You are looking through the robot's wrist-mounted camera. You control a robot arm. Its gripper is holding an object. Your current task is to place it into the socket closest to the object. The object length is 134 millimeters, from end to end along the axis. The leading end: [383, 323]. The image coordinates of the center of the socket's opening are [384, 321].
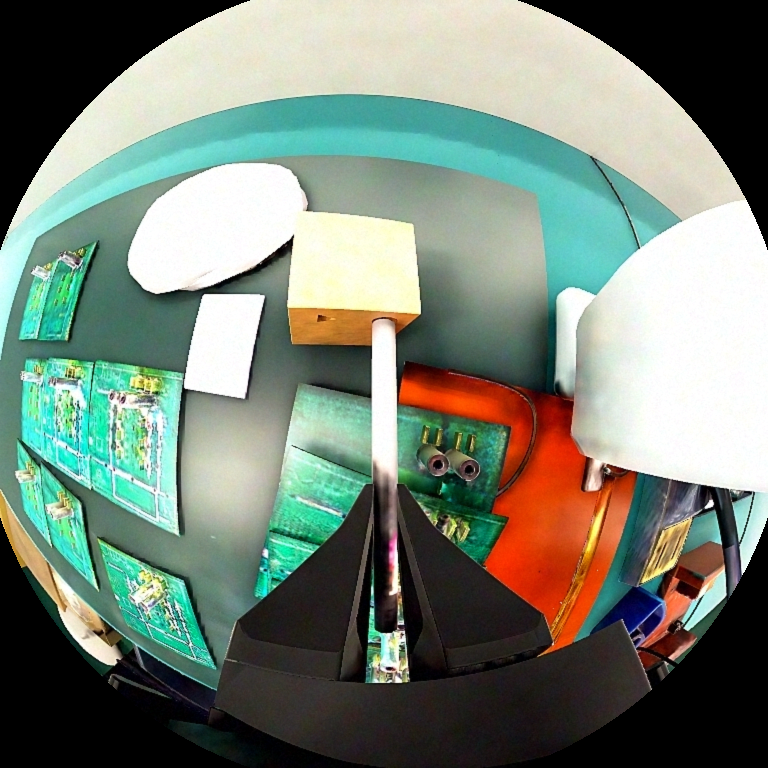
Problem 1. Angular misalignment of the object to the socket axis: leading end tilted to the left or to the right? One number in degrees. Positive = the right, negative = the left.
1

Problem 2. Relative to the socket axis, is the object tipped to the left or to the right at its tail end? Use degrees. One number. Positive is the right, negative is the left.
-1

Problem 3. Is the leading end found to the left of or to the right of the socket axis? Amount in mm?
0.5 mm left

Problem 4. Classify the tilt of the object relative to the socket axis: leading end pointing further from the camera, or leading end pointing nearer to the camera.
Further

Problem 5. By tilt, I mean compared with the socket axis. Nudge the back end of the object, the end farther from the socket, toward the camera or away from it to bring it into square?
Away from it

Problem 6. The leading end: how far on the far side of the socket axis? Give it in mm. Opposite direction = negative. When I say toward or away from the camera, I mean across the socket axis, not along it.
-0.5

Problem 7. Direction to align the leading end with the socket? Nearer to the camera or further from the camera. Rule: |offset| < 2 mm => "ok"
ok
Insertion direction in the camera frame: [-0.04, -0.99, 0.09]
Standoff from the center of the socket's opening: 1.0 mm
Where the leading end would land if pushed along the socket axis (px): [383, 321]
